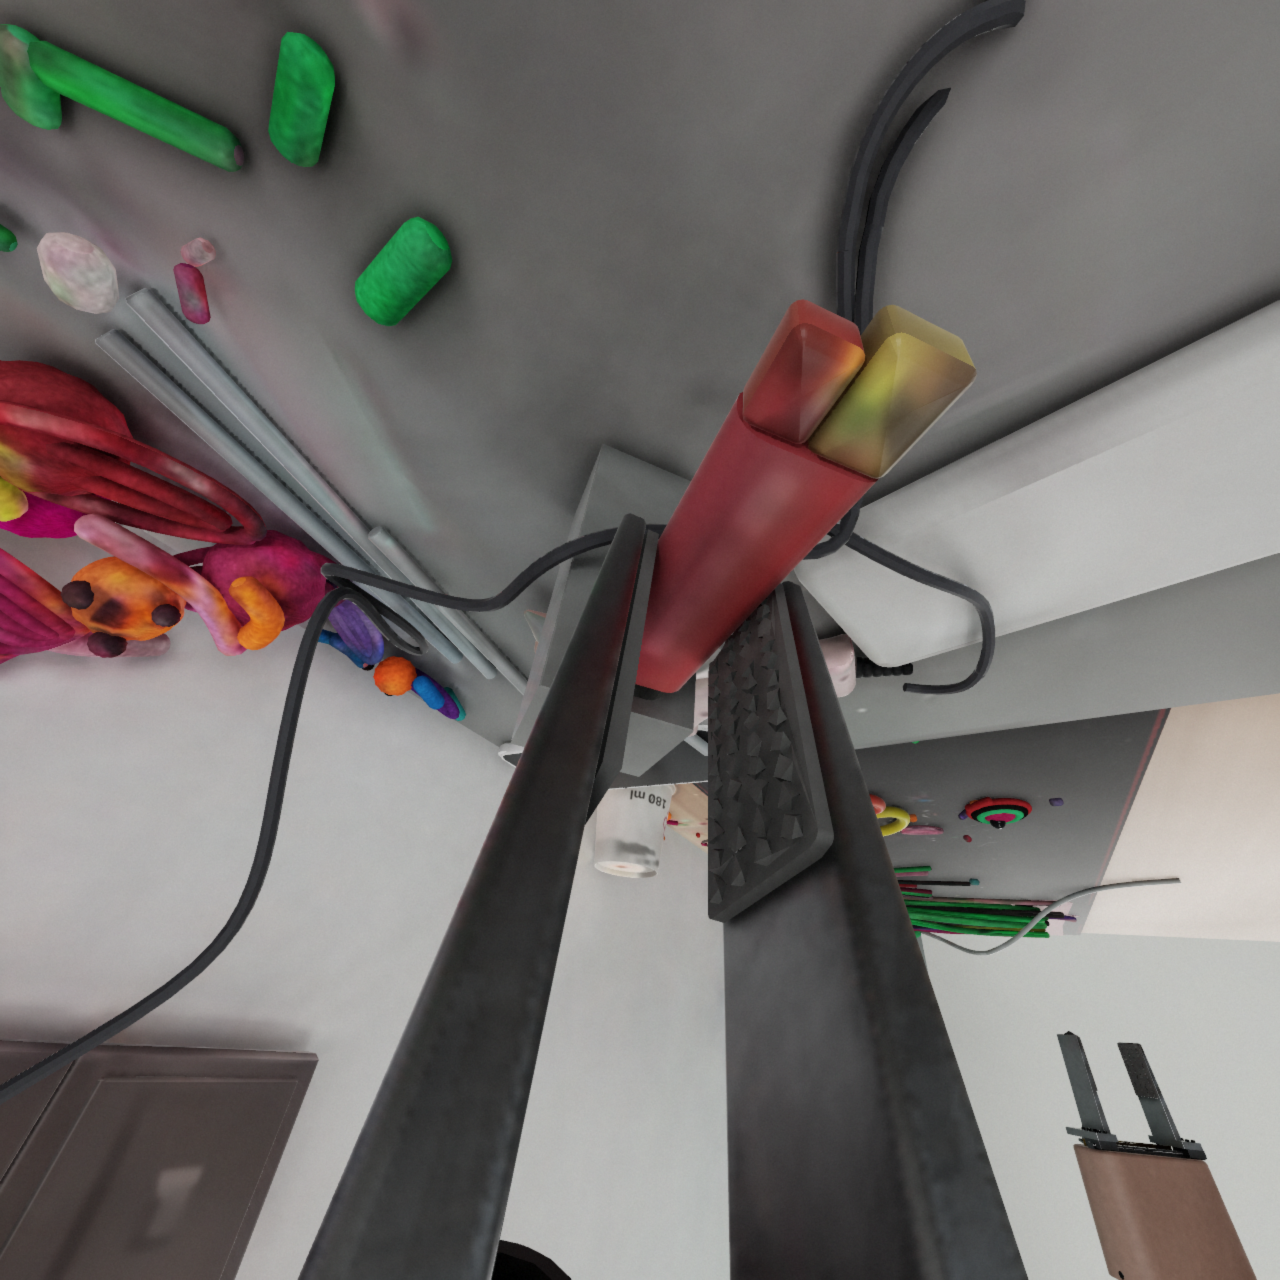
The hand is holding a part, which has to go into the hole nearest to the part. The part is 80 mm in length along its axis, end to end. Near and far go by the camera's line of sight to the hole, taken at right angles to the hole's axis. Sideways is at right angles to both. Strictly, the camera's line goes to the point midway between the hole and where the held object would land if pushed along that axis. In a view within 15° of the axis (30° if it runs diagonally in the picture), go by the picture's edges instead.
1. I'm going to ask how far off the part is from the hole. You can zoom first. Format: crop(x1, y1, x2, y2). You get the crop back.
crop(480, 340, 870, 730)
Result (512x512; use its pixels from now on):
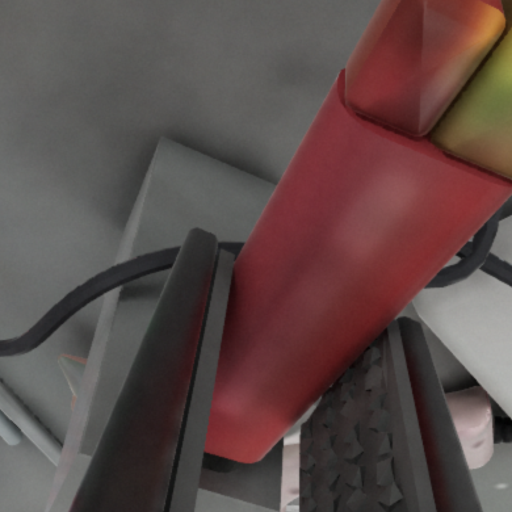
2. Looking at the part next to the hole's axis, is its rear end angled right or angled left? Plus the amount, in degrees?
1° left
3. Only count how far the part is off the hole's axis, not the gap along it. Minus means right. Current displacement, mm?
-3 mm
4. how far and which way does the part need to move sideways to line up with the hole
3 mm left
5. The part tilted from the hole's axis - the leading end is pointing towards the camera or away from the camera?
Away
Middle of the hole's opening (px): (186, 429)
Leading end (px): (211, 428)
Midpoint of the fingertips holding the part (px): (269, 349)
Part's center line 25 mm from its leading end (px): (268, 351)
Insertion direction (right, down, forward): [-0.38, 0.52, 0.77]
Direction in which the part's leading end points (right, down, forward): [-0.33, 0.49, 0.80]
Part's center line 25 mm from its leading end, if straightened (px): (275, 347)
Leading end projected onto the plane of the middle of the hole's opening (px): (201, 440)
